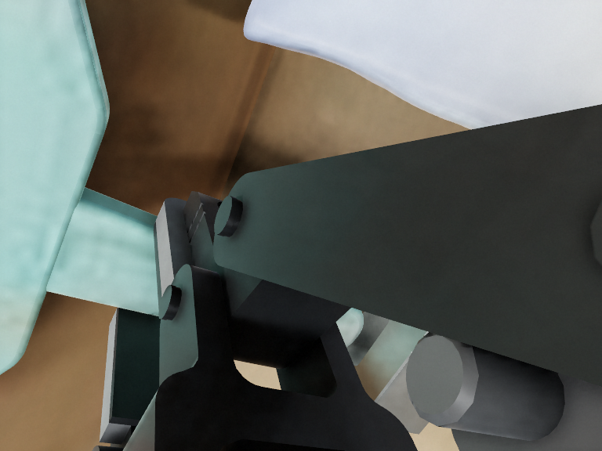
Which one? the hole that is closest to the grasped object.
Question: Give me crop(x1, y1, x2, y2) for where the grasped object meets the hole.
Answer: crop(300, 270, 430, 400)
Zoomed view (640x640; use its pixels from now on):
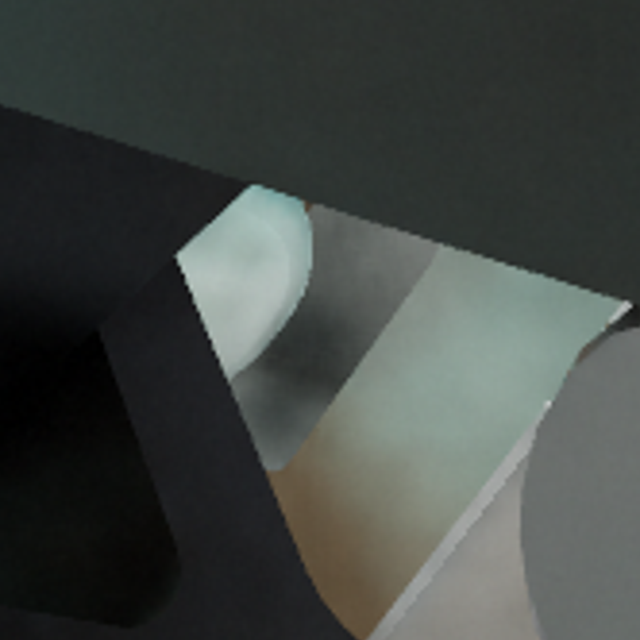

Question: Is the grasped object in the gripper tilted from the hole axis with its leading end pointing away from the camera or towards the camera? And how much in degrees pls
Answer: away, 2 degrees

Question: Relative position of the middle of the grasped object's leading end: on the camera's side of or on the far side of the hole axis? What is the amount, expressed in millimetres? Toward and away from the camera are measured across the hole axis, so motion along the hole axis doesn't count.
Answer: far side, 2.2 mm

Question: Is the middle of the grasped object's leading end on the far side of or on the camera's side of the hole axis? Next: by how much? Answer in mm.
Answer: far side, 2.2 mm

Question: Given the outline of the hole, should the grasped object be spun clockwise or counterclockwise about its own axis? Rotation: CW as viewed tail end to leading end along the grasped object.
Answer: clockwise

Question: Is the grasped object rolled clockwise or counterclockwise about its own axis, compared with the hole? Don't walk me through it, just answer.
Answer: counterclockwise

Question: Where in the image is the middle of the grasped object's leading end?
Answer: (266, 283)

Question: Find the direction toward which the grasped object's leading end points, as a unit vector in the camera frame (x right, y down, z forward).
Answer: [0.84, 0.33, 0.43]

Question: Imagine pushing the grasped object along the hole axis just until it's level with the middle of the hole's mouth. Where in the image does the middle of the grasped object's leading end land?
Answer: (305, 293)
